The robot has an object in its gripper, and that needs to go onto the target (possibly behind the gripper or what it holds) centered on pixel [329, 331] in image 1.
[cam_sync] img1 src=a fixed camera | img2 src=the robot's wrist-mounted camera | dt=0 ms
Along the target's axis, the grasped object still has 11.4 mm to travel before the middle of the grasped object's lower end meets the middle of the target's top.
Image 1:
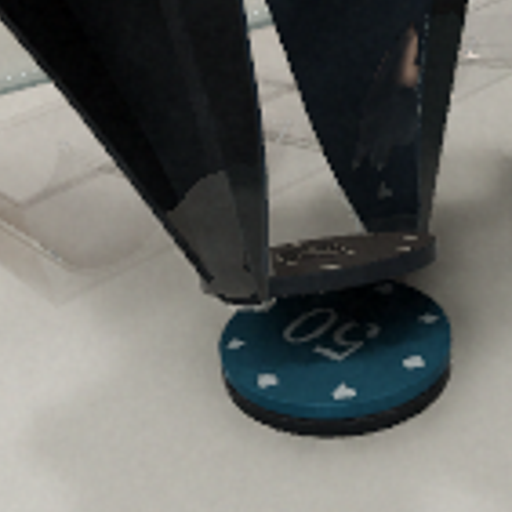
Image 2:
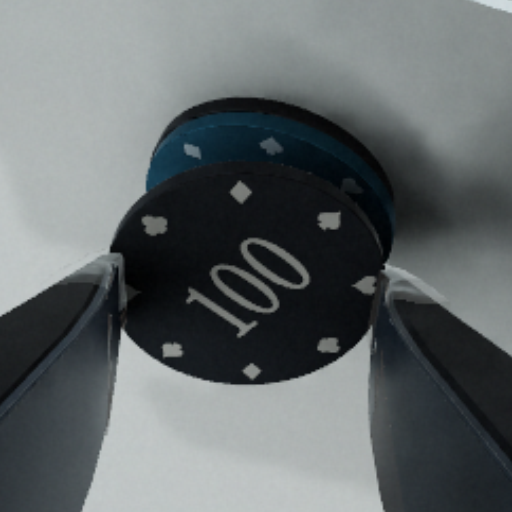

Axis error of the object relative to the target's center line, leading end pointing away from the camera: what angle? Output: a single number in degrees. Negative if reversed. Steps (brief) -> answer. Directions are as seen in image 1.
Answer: If it were straight, the object would be seen about 60° from end-on
It's seen about 81° from end-on
Its back end leans 81 - 60 = 21° away from the camera, so its leading end points toward the camera
Answer: -21
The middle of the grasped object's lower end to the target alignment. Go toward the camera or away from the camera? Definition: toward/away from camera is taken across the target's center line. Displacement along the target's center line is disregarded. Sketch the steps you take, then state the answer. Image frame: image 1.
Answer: Image 1: leading end at x=315, y=271, target at x=329, y=331
Image 2: leading end at x=247, y=274, target at x=266, y=220
Let g be the gap along the axis, d the offset away from image 1's camera, and s the offset to the right in image 1
s ≈ -1.0 mm
In image 1 it looks 10.1 mm out along the axis: 0.82 g + 0.57 d = 10.1
In image 2 it looks 8.1 mm out along the axis: 0.79 g - 0.48 d + 0.37 s = 8.1
Solving: g = 11.5 mm, d = 1.2 mm
Answer: toward
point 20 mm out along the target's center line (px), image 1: x=315, y=227
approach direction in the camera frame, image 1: [0.23, 0.87, 0.44]
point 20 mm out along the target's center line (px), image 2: x=227, y=331
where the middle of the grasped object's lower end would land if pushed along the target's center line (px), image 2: x=268, y=214
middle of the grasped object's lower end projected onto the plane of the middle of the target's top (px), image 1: x=322, y=327
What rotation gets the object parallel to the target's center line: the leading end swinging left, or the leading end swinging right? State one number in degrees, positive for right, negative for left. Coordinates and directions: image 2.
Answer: 11
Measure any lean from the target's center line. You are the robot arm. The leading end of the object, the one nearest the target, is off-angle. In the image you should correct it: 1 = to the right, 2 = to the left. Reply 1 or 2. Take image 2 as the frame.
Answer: 1
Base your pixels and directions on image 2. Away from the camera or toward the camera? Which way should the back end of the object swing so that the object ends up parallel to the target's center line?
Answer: away
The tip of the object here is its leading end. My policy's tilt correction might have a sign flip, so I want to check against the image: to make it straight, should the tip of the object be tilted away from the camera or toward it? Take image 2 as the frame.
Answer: The tip should be tilted toward the camera.
